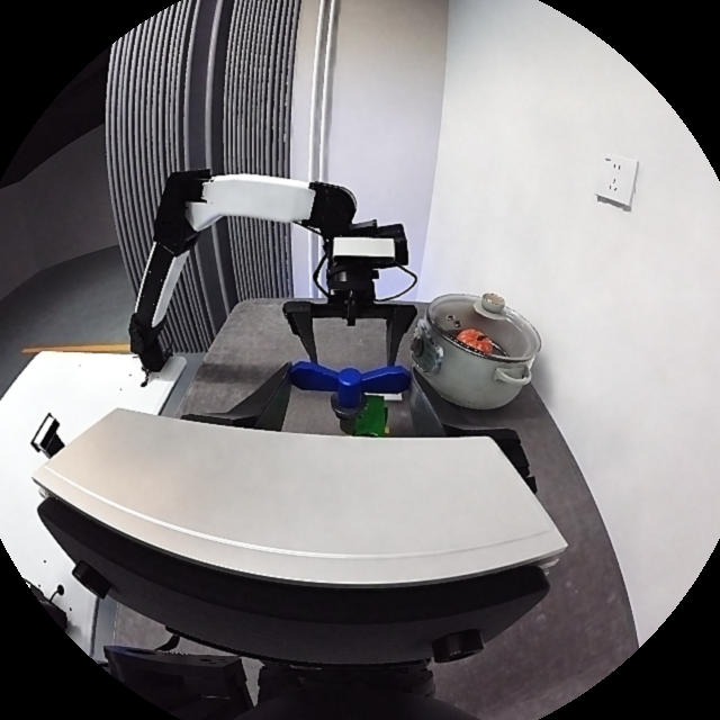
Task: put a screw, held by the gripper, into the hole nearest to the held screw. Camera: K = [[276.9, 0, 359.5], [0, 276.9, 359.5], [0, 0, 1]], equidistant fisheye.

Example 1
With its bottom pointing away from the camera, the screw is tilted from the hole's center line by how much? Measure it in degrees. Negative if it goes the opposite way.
1
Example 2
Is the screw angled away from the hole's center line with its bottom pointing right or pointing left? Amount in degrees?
0°
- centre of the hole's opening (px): (369, 443)
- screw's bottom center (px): (348, 427)
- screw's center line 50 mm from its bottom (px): (350, 378)
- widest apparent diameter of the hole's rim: 26 px
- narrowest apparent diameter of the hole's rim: 21 px
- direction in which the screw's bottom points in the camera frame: [-0.06, 0.76, 0.64]
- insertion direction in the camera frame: [-0.06, 0.78, 0.63]
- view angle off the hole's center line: 34°
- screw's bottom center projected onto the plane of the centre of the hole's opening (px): (347, 439)
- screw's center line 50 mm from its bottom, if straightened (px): (350, 377)
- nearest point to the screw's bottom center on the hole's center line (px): (371, 431)
